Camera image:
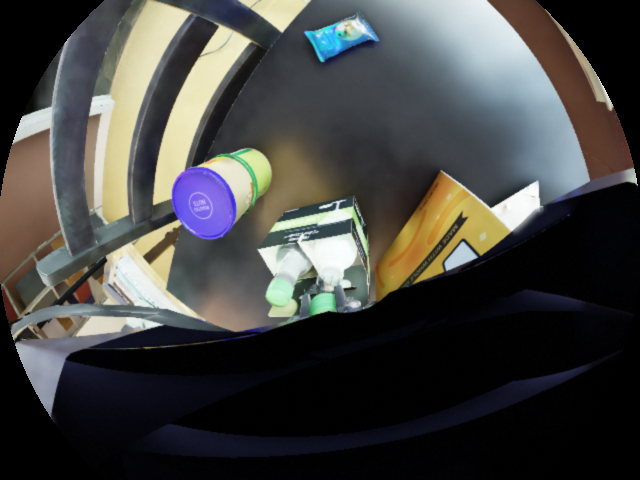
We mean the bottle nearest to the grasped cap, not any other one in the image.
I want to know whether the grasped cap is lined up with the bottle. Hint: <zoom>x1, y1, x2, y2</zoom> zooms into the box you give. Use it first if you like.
<zoom>290, 240, 390, 340</zoom>
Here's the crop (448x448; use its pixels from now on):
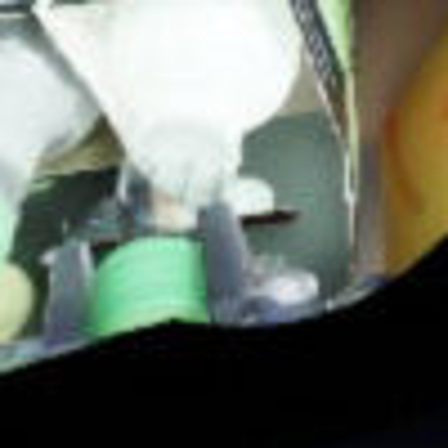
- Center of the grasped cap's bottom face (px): (158, 278)
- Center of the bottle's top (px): (167, 237)
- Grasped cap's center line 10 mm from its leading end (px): (162, 316)
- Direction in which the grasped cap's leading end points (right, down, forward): [-0.05, -0.52, 0.86]
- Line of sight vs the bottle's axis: 45°
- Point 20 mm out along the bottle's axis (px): (152, 310)
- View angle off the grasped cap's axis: 47°
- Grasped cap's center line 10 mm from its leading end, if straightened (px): (150, 316)
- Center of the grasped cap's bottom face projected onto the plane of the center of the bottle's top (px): (165, 246)
